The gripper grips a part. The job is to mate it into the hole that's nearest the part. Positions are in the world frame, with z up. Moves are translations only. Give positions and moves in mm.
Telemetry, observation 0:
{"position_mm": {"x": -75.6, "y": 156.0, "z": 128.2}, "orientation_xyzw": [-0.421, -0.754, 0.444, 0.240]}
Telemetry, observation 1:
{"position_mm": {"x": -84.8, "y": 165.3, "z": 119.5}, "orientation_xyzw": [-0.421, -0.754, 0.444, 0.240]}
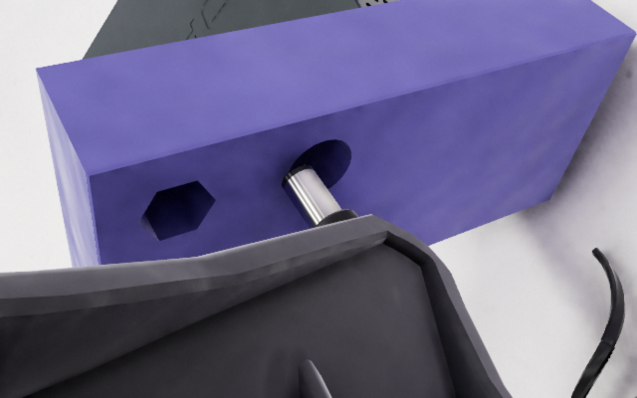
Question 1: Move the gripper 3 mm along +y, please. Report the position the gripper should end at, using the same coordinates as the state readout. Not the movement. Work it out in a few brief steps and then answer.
Now at {"x": -84.8, "y": 165.3, "z": 119.5}
Move by {"x": 0.0, "y": 3.0, "z": 0.0}
x: -84.8 + 0.0 = -84.8
y: 165.3 + 3.0 = 168.3
z: 119.5 + 0.0 = 119.5
=> {"x": -84.8, "y": 168.3, "z": 119.5}
